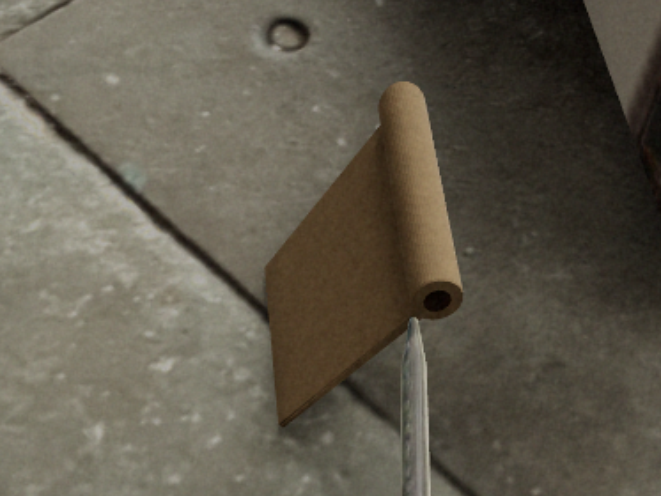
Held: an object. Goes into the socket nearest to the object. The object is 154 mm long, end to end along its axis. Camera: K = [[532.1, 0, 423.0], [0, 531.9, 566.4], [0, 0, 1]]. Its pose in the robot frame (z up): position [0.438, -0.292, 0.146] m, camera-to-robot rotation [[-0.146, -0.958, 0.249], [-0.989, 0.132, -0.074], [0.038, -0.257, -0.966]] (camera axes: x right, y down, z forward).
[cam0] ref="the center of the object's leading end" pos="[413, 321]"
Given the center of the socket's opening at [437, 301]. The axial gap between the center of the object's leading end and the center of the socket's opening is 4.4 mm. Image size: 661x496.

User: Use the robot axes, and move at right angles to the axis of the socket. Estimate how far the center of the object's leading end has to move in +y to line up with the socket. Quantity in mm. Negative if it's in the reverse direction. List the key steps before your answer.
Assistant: Move right ≈ 6.0 mm, along [0.00, -0.99, 0.16]
Move away from the camera ≈ 0.7 mm, along [0.00, -0.16, -0.99]
y: 6.0 × -0.99 + 0.7 × -0.16 = -6.1 mm
Final answer: -6.1

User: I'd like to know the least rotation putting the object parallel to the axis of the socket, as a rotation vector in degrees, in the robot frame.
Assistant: [0, -14, 8]

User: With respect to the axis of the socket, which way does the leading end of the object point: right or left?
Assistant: right

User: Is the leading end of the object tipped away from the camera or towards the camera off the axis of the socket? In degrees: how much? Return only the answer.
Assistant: 15° away

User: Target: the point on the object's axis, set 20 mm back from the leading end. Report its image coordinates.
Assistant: [414, 385]

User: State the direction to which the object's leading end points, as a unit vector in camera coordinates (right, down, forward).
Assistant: [-0.02, -0.88, 0.48]

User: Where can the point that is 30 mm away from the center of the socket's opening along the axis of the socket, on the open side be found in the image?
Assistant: [459, 420]

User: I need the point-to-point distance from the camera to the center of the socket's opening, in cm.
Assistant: 13.3 cm

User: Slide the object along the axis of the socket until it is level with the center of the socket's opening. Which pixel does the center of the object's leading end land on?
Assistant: [410, 304]
